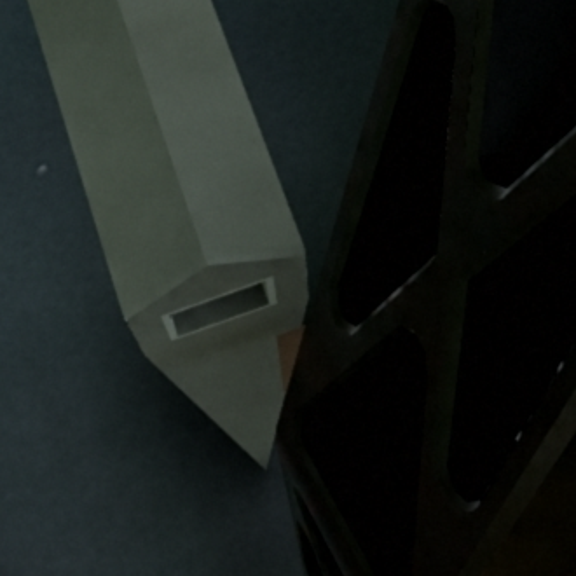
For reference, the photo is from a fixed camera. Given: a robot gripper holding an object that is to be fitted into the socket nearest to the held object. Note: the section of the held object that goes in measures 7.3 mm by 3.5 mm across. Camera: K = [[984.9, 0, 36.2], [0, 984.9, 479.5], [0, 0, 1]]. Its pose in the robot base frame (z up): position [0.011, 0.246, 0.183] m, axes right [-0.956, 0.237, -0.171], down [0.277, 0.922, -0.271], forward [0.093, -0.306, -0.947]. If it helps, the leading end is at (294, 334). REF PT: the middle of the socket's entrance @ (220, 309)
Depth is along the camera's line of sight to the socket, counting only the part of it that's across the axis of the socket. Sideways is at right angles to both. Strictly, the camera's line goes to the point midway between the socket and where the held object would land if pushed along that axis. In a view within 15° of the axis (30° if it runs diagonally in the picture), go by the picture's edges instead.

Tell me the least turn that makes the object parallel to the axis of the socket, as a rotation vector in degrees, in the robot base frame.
[1, 0, 0]

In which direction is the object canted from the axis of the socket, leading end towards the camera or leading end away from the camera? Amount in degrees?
Towards, 0.4°

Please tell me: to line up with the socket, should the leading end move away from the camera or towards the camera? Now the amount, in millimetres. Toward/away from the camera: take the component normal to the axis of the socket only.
Towards, 8.1 mm

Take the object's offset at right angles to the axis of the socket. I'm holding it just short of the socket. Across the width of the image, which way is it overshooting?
To the right.

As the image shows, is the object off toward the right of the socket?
Yes

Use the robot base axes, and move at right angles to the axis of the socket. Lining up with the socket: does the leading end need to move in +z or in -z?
+z

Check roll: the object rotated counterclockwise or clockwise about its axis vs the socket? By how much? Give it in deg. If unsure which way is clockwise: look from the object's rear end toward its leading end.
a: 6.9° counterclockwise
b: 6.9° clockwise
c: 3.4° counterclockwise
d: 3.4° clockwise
a

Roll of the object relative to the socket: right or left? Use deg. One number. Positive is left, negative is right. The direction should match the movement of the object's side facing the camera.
6.9

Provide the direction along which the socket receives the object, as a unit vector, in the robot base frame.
[0.00, -1.00, 0.00]

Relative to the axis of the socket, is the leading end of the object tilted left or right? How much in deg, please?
Right, 0.6°

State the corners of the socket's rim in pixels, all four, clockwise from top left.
(169, 315), (265, 280), (269, 304), (177, 336)

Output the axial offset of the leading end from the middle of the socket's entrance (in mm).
1.7 mm

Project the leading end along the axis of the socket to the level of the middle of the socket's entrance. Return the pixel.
(288, 319)
